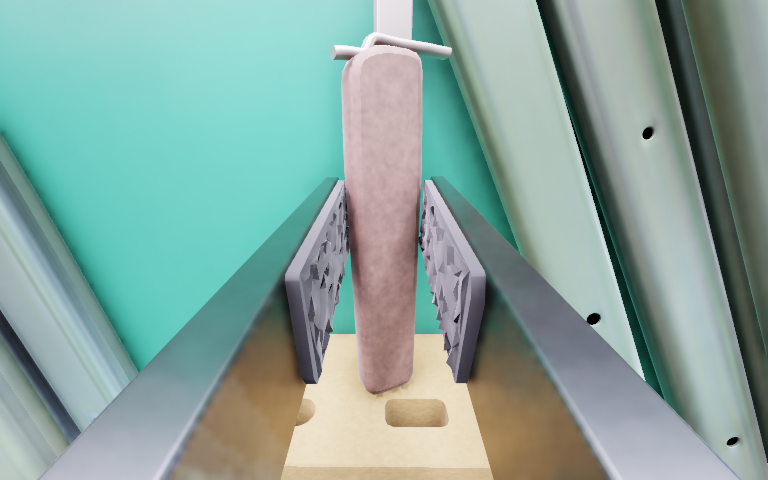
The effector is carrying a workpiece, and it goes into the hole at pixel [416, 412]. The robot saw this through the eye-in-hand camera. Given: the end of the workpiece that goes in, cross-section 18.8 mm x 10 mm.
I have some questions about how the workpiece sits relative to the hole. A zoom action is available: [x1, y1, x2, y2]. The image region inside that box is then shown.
[250, 180, 510, 440]
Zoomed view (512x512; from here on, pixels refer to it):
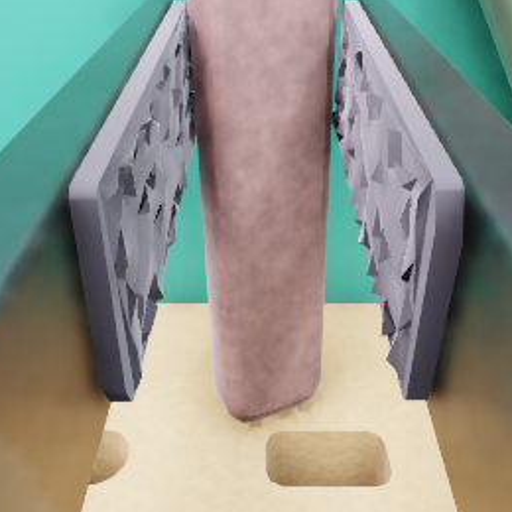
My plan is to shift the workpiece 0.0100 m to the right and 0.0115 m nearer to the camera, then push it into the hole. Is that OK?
No. Twist the workpiece 25.7° clockwise, as seen from its rear end. Then make that move, and push it straight in.
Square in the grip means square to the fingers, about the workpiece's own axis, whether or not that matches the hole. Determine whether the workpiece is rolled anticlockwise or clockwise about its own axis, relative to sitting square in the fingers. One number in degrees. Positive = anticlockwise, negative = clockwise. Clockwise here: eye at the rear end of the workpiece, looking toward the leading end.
25.1
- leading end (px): (268, 400)
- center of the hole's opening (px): (327, 457)
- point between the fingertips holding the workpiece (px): (265, 68)
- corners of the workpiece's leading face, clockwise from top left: (218, 397), (294, 371), (318, 403), (237, 433)
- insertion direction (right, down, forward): [0.01, 0.97, 0.25]
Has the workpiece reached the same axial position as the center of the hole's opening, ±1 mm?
yes
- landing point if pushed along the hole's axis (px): (268, 401)
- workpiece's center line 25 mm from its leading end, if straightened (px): (267, 274)
